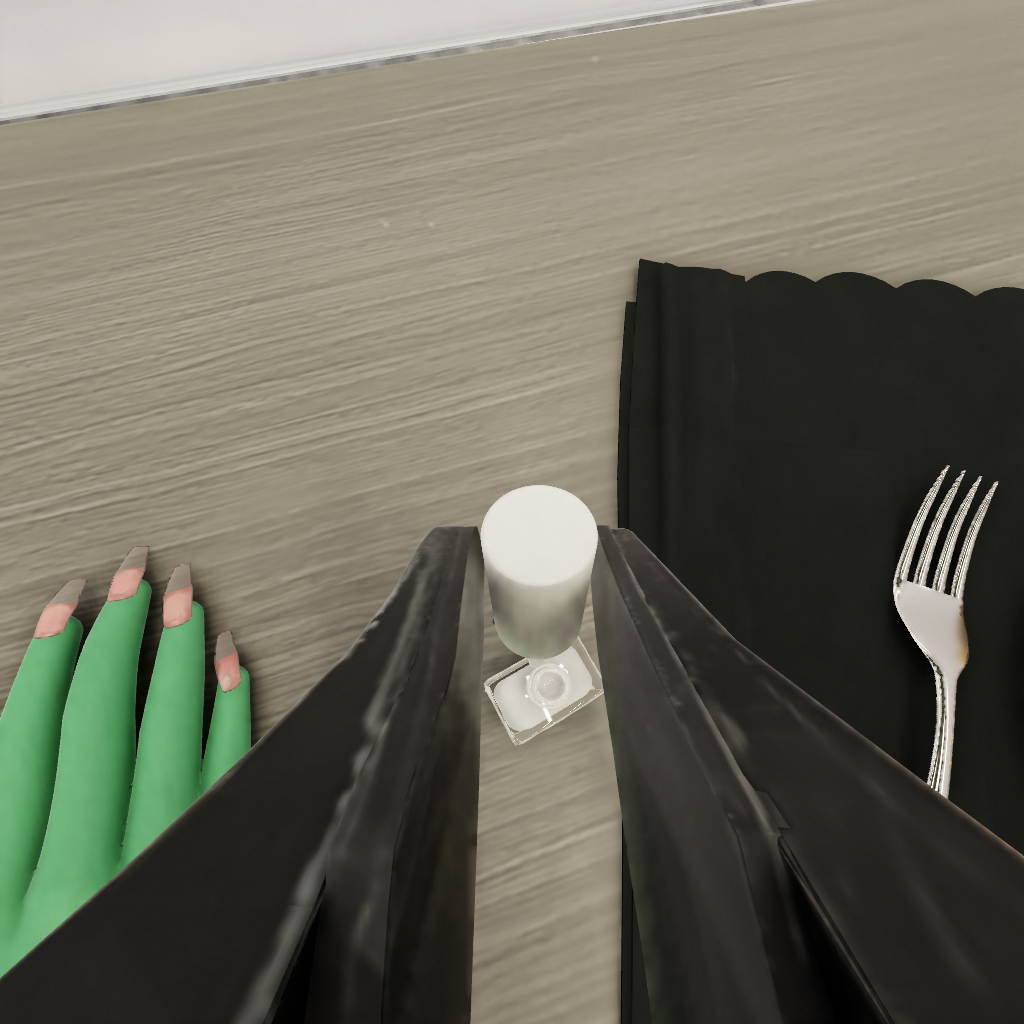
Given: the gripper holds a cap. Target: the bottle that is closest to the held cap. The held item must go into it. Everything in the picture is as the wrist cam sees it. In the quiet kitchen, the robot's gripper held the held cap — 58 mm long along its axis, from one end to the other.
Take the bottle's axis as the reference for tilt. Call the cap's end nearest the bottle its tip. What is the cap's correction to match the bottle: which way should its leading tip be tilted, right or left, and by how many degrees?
Left, 4.2 degrees

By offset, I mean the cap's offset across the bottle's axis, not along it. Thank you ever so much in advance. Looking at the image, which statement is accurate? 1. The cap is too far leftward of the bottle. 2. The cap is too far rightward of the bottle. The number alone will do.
1

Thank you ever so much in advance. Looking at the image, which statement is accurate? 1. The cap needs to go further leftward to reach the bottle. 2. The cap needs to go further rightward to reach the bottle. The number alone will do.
2

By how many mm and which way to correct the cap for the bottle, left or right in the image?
5.9 mm right

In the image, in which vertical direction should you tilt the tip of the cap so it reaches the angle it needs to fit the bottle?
Up

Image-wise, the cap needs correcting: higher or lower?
Lower

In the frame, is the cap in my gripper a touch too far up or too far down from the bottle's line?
up
